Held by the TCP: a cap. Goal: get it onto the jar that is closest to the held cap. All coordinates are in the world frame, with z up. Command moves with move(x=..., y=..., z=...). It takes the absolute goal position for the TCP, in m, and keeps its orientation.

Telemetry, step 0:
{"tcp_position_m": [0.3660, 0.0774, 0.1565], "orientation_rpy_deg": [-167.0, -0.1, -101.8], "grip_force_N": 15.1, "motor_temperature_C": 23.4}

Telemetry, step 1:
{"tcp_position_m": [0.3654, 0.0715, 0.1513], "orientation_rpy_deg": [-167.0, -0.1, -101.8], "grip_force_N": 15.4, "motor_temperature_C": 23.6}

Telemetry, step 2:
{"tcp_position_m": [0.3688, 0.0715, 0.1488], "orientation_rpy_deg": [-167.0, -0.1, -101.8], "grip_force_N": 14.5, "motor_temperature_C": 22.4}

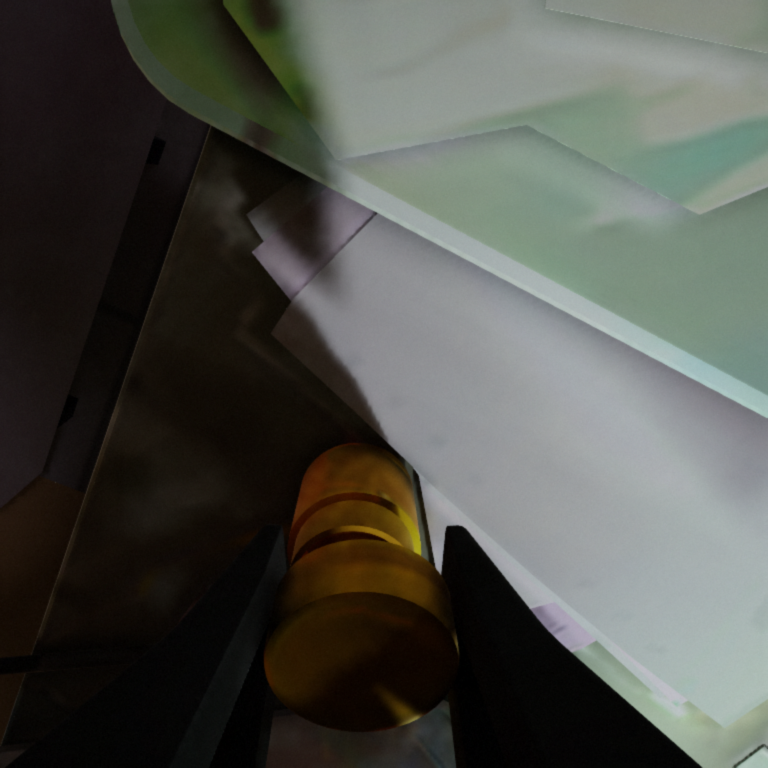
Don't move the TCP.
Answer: move(x=0.3688, y=0.0715, z=0.1488)

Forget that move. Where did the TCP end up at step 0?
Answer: [0.3660, 0.0774, 0.1565]
